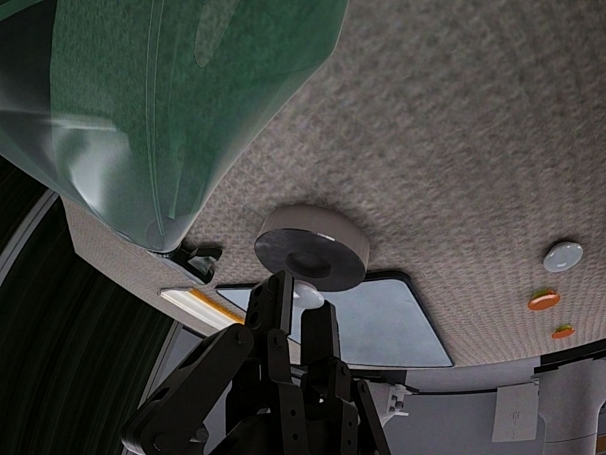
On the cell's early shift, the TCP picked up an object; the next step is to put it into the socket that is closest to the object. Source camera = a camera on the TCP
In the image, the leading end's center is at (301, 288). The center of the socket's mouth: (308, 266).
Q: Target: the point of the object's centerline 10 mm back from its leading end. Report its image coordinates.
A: (296, 303)

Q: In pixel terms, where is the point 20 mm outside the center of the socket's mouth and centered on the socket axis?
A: (299, 294)

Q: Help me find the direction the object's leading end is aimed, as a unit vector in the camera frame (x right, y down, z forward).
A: [0.25, -0.75, 0.61]

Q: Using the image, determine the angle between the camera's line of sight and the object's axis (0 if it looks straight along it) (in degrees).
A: 65

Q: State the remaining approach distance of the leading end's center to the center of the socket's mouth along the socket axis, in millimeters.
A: 17.1 mm

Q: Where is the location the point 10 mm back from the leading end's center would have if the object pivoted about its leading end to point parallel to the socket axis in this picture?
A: (296, 303)

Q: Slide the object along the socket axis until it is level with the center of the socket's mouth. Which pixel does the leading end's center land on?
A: (308, 263)

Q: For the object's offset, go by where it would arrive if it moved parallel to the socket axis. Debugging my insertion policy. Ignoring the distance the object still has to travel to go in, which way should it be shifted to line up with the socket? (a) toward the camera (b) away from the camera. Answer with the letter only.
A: b

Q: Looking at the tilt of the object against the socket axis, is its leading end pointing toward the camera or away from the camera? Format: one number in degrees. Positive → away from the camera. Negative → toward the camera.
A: 2
